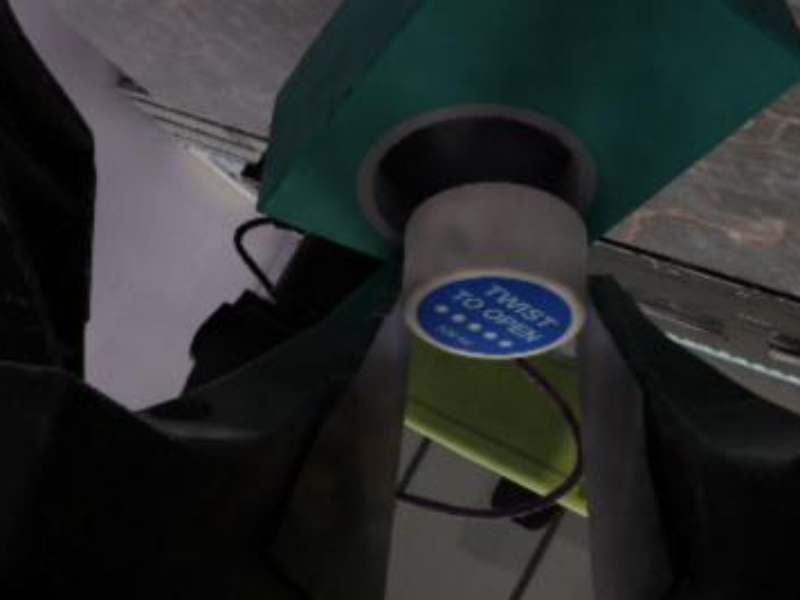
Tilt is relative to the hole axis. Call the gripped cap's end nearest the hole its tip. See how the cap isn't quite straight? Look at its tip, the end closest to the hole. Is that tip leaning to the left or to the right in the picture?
Right
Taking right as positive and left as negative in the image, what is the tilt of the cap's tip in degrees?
4°
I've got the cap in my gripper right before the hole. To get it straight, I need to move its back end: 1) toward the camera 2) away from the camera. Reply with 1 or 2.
1
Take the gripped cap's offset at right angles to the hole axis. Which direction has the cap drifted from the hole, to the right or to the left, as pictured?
It has drifted to the right.
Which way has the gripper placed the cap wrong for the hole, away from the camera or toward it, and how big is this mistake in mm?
Away from the camera, 11 mm.
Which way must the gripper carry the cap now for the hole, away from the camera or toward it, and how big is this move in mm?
Toward the camera, 11 mm.
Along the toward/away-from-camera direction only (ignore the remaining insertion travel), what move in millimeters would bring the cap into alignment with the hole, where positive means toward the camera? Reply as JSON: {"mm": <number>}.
{"mm": 11}
